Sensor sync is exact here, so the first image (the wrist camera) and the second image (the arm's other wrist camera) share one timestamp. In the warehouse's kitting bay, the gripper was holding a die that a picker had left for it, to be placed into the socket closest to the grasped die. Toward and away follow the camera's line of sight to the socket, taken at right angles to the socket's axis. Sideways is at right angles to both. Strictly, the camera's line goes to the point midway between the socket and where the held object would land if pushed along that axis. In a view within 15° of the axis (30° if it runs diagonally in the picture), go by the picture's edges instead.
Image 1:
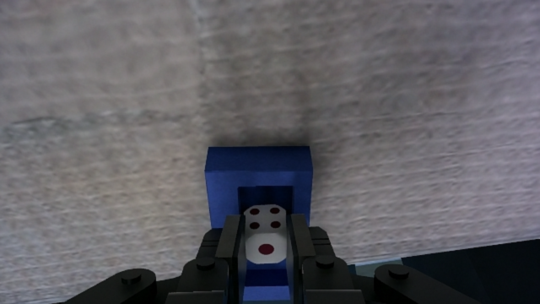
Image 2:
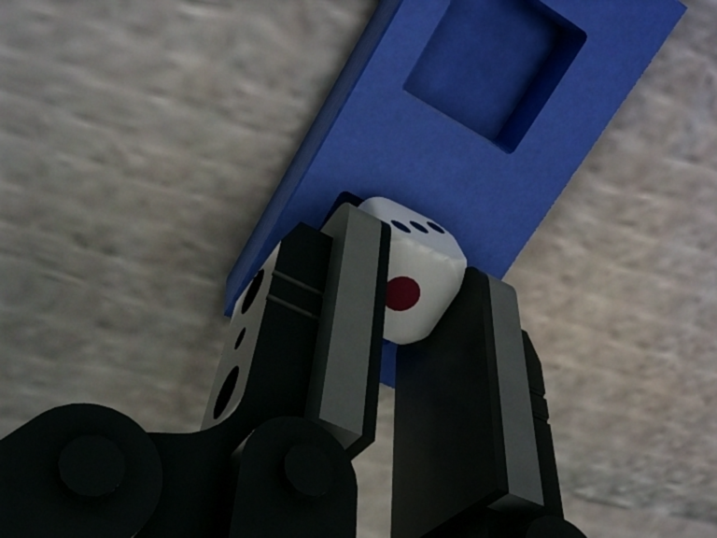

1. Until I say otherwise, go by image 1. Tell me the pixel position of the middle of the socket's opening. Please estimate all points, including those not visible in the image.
(266, 207)
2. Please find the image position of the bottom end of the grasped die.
(265, 219)
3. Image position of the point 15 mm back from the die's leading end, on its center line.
(266, 247)
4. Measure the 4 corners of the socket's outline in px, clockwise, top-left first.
(237, 186), (294, 185), (293, 226), (239, 227)
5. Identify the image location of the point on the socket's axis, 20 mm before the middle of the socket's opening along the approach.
(267, 246)
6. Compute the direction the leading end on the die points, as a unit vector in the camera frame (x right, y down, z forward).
[-0.03, -0.55, 0.83]
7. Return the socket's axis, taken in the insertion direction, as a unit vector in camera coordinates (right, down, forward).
[-0.02, -0.59, 0.80]
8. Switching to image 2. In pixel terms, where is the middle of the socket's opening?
(365, 272)
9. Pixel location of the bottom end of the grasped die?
(385, 248)
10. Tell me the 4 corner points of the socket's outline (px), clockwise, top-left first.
(342, 188), (452, 246), (387, 347), (278, 298)
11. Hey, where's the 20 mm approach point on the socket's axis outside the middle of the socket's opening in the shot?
(386, 327)
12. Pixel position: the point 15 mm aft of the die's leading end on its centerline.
(399, 290)
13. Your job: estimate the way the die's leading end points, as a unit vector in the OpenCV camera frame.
[-0.10, -0.44, 0.89]
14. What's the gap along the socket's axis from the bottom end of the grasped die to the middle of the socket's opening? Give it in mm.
1.2 mm
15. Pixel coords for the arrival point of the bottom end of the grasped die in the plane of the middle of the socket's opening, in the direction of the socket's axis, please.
(384, 245)
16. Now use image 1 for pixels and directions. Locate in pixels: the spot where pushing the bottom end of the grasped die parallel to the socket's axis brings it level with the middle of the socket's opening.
(265, 217)
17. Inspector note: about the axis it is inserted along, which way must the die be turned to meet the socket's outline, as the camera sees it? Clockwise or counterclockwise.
clockwise
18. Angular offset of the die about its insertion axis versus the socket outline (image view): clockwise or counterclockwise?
counterclockwise
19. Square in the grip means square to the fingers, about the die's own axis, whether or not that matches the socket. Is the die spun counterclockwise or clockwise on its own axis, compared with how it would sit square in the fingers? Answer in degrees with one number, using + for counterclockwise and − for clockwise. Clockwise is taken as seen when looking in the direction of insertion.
+1.8
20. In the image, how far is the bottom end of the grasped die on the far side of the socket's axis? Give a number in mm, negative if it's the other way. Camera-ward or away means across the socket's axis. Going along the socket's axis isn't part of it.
+5.6
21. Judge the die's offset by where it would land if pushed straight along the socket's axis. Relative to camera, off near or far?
Far
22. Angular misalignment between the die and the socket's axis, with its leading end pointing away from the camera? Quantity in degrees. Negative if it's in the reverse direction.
+3.0
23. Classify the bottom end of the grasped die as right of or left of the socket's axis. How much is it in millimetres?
Left, 0.4 mm
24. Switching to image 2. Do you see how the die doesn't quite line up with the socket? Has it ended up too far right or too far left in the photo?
It's ended up too far right.
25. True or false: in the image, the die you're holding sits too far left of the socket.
False
